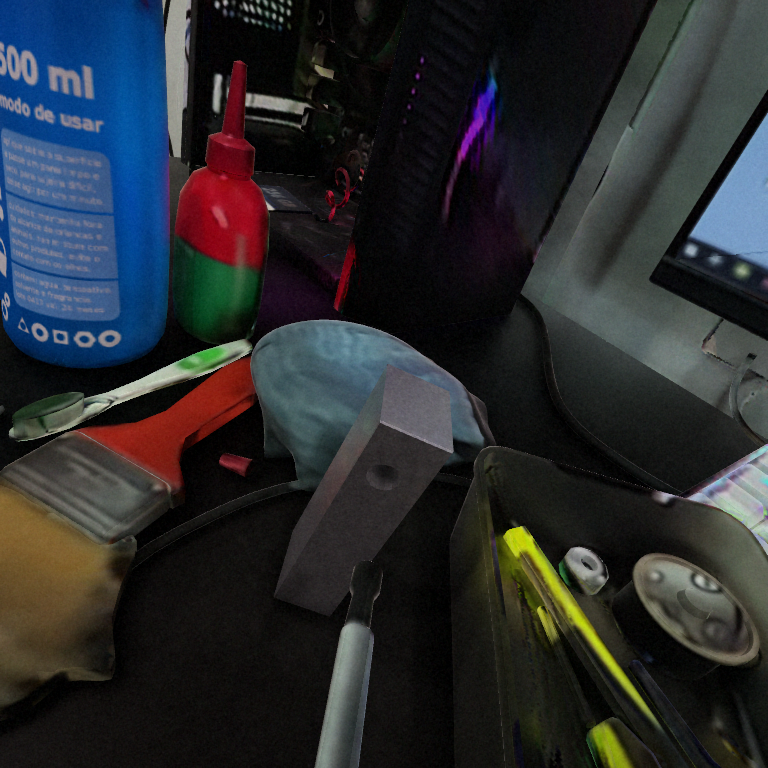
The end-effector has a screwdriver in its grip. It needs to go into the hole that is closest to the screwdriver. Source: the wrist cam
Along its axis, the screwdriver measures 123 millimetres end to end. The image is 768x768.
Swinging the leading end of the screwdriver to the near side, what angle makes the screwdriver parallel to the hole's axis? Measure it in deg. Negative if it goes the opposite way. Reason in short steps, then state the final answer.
Leading end at (368, 569)
30 mm back along its center line: (342, 732)
If it were straight, that would be at (348, 742)
The difference has a component of 8.4 px to the near side
At about 2.99 px/mm, that's 8.4 / 2.99 = 2.8 mm
Its tail end leans asin(2.8 / 30) = 5° that way, so its leading end points to the far side
Final answer: 5
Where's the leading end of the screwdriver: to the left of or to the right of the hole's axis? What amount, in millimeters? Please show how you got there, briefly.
Leading end at (368, 569), hole at (383, 477)
Gap along the axis ≈ 26.4 mm
Pushed straight in, it lands at (379, 477)
Its miss has a component of 4.3 px left
Scale that way ≈ 4.05 px/mm
Offset = 4.3 / 4.05 = 1.1 mm
Final answer: Left, 1.1 mm
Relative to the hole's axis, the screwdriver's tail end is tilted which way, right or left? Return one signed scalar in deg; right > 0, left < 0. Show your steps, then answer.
Leading end at (368, 569)
30 mm back along its center line: (342, 732)
If it were straight, that would be at (348, 742)
The difference has a component of 6.3 px left
At about 6.77 px/mm, that's 6.3 / 6.77 = 0.9 mm
Its tail end leans asin(0.9 / 30) = 2° that way, so its leading end points right
Final answer: -2
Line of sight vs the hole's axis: 44 degrees
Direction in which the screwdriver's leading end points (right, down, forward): [0.10, -0.45, 0.89]
